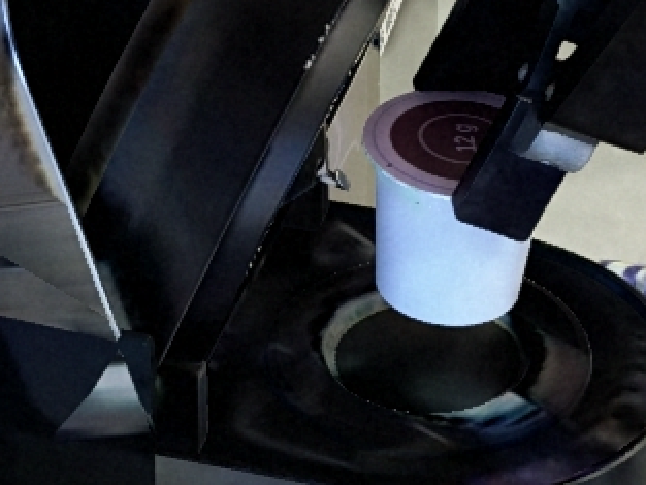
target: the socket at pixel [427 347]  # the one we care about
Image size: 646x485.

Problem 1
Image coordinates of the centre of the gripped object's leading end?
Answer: (446, 286)

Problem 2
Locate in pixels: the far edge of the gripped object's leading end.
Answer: (447, 245)

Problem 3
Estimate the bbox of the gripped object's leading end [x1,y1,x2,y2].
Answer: [375, 245, 518, 328]

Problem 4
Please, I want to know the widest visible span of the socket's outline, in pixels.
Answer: 210 px

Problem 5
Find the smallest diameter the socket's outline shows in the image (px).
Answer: 125 px

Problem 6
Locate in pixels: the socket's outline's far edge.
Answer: (429, 285)

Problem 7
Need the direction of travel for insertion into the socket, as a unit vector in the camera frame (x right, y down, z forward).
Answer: [-0.01, 0.80, 0.60]

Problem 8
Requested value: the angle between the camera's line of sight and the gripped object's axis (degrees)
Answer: 56 degrees

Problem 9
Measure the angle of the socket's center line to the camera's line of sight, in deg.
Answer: 54 degrees

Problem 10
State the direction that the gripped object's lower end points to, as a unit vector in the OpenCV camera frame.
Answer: [-0.09, 0.81, 0.58]

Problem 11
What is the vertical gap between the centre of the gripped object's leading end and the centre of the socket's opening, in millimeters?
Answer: 19.4 mm

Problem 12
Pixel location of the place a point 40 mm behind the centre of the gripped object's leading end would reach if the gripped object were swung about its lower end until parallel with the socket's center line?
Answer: (450, 156)

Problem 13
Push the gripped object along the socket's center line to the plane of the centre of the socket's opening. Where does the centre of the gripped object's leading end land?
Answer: (445, 347)

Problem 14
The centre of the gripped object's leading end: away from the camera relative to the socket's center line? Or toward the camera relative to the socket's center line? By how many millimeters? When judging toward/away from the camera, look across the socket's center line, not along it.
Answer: Away, 0.2 mm

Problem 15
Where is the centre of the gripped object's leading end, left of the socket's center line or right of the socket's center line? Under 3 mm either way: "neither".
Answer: Right

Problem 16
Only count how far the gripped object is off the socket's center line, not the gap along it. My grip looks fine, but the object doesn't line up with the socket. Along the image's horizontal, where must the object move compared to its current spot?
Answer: To the left of it.

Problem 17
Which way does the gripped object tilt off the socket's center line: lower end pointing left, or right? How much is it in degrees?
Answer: Left, 4 degrees
